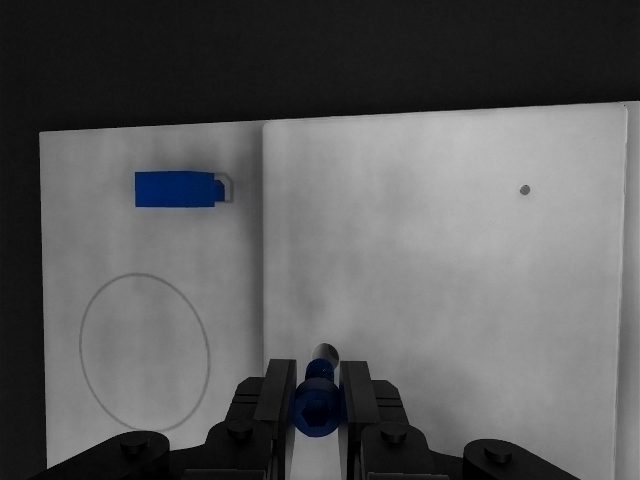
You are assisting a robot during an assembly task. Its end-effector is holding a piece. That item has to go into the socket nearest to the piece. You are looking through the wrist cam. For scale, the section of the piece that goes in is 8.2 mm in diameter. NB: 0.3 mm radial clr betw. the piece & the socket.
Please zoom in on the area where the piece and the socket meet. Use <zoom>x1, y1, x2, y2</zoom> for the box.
<zoom>250, 270, 430, 450</zoom>
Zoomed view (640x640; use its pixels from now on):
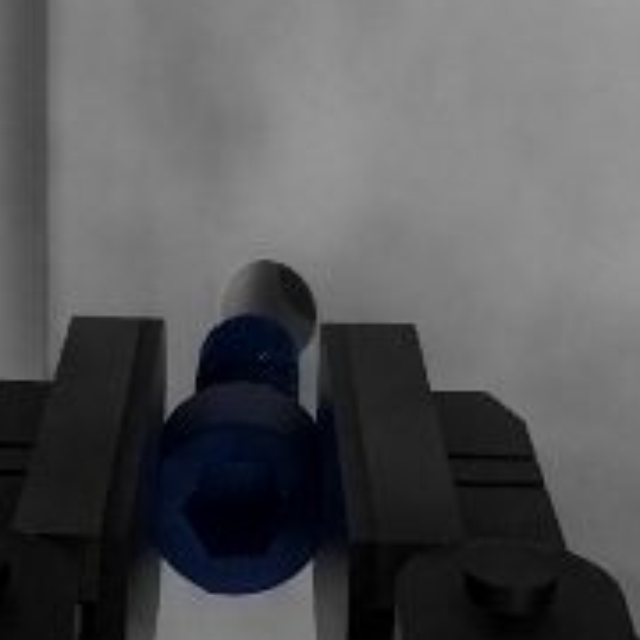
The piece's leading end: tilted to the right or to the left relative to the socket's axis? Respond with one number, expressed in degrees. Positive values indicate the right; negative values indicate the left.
-21
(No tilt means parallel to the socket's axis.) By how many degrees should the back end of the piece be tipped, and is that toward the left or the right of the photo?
21°, toward the left.
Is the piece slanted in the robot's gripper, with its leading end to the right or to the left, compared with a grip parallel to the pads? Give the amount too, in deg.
Right, 2°
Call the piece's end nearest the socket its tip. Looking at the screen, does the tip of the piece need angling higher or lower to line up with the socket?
Lower
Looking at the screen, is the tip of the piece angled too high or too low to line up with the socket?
Too high
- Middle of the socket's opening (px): (267, 311)
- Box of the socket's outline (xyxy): [221, 261, 313, 361]
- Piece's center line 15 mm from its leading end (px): (243, 435)
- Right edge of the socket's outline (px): (314, 316)
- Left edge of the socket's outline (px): (220, 306)
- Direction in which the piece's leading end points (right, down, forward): [0.03, -0.16, 0.99]
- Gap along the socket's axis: 14 mm
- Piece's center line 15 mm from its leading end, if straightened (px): (172, 412)
